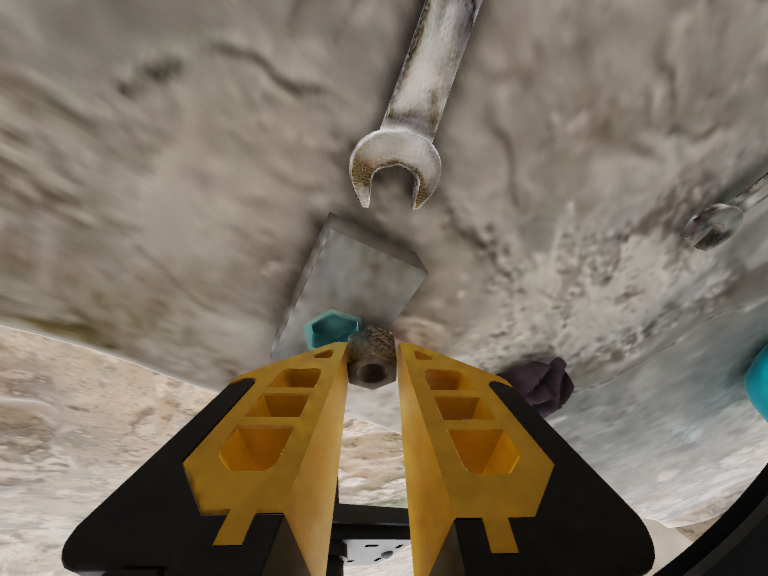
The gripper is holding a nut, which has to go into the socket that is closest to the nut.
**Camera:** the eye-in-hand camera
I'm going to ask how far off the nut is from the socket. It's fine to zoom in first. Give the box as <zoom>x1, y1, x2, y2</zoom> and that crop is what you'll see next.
<zoom>250, 220, 460, 430</zoom>
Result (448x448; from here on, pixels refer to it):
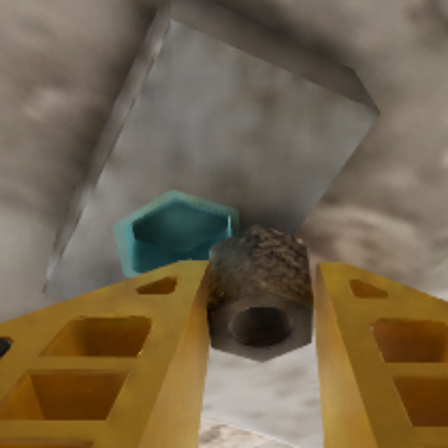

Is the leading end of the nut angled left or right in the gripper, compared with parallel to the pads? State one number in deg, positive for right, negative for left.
-2

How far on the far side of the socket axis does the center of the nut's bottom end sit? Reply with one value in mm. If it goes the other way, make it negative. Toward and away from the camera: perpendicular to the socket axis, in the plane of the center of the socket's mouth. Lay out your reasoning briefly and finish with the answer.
Leading end at (259, 264), socket at (180, 243)
Gap along the axis ≈ 2.9 mm
Pushed straight in, it lands at (257, 253)
Its miss has a component of 19.8 px away from the camera
Scale that way ≈ 3.98 px/mm
Offset = 19.8 / 3.98 = 5.0 mm
=> 5.0

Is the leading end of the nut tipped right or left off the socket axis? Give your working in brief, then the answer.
Leading end at (259, 264)
10 mm back along its center line: (260, 308)
If it were straight, that would be at (267, 307)
The difference has a component of 6.7 px left
At about 5.94 px/mm, that's 6.7 / 5.94 = 1.1 mm
Its back end leans asin(1.1 / 10) = 6° that way, so its leading end points right
=> right
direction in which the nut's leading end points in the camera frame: [-0.06, -0.57, 0.82]
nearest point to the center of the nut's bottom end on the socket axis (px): (180, 255)
